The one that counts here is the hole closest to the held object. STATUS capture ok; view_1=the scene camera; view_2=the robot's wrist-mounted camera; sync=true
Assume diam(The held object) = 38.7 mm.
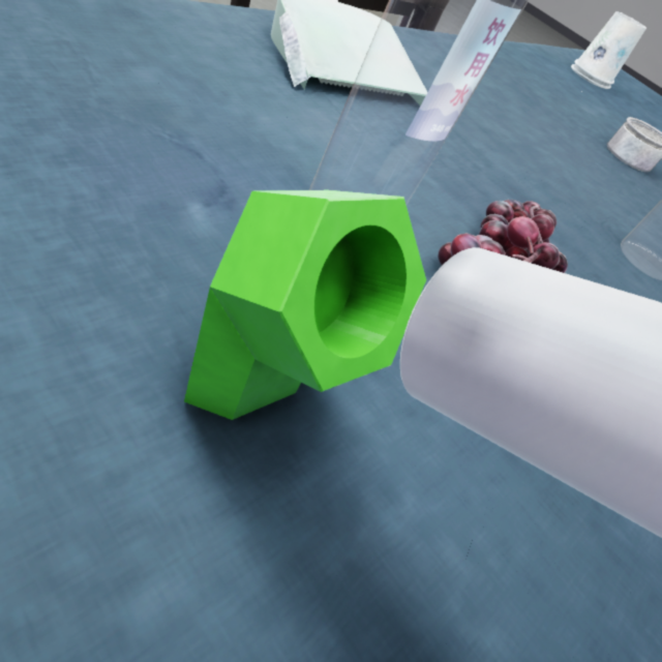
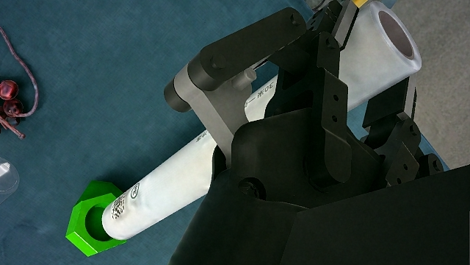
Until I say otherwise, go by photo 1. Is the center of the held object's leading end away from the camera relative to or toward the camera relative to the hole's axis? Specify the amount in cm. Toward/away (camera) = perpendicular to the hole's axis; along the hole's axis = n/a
Toward, 0.7 cm
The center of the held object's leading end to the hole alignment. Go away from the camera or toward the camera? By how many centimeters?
Away, 0.7 cm
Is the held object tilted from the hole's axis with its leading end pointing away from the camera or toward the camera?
Toward
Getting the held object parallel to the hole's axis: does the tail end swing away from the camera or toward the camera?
Toward
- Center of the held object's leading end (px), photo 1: (449, 325)
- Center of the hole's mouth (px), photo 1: (364, 293)
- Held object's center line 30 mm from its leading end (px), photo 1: (573, 378)
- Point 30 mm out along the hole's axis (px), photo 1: (450, 317)
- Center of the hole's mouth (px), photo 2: (104, 221)
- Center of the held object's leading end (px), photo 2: (120, 220)
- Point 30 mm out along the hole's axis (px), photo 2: (114, 216)
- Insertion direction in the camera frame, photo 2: [-0.57, 0.35, 0.74]
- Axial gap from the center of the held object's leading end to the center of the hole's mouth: 3.4 cm
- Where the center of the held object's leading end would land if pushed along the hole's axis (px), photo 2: (109, 226)
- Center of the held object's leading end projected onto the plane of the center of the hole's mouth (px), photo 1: (348, 296)
